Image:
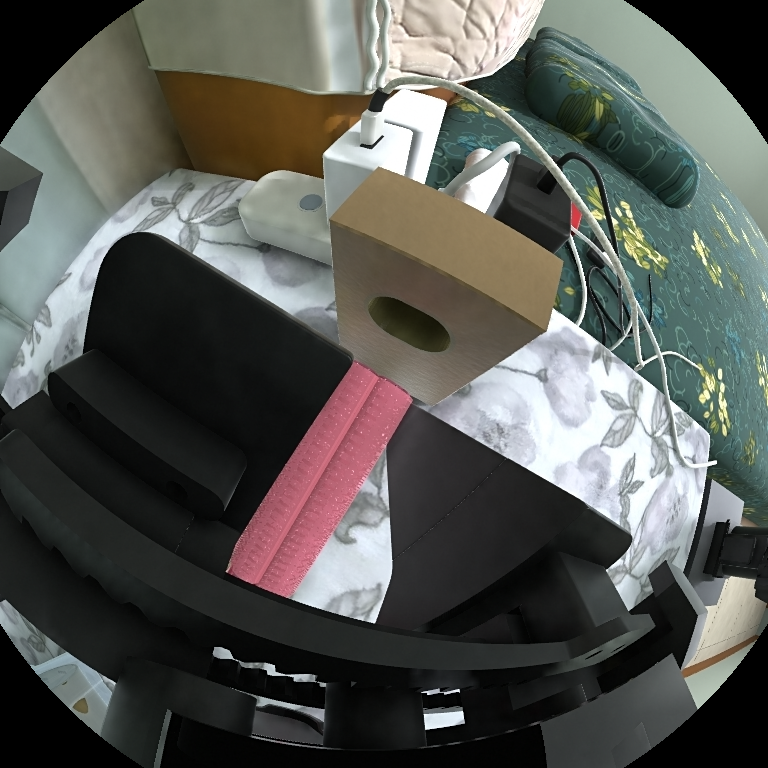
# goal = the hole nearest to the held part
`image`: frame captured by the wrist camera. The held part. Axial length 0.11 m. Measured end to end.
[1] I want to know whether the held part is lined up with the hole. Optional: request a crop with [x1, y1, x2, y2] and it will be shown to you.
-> [120, 140, 570, 590]
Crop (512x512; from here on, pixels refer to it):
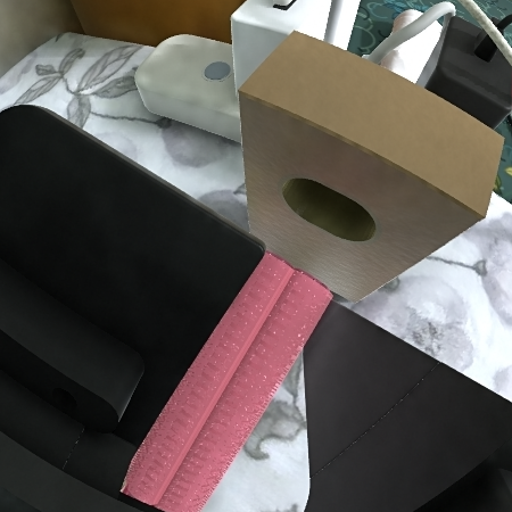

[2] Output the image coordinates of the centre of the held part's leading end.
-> (293, 269)

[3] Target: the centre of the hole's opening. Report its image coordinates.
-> (327, 212)

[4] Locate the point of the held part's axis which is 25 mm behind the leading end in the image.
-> (249, 344)

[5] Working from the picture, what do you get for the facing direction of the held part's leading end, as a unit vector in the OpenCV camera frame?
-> [0.51, -0.86, 0.10]

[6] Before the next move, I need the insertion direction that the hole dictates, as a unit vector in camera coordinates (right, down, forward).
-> [0.46, -0.85, 0.25]

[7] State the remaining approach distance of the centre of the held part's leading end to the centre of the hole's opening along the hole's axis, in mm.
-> 17.4 mm

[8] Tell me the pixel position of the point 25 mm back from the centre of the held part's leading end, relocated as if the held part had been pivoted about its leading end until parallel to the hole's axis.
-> (252, 346)

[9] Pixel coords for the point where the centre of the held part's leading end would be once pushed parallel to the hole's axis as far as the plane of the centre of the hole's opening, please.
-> (320, 221)

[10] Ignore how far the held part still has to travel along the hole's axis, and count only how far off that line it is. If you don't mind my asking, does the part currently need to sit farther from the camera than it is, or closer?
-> closer

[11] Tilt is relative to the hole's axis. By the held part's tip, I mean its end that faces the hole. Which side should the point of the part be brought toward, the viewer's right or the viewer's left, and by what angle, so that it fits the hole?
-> The viewer's left, 2°

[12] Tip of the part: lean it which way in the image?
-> Left

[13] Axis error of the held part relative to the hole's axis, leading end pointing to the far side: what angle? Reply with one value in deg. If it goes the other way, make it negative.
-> -8

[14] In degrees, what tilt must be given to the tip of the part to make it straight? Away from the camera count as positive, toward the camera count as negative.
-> +8°

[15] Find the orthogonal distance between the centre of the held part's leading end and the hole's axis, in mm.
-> 8.5
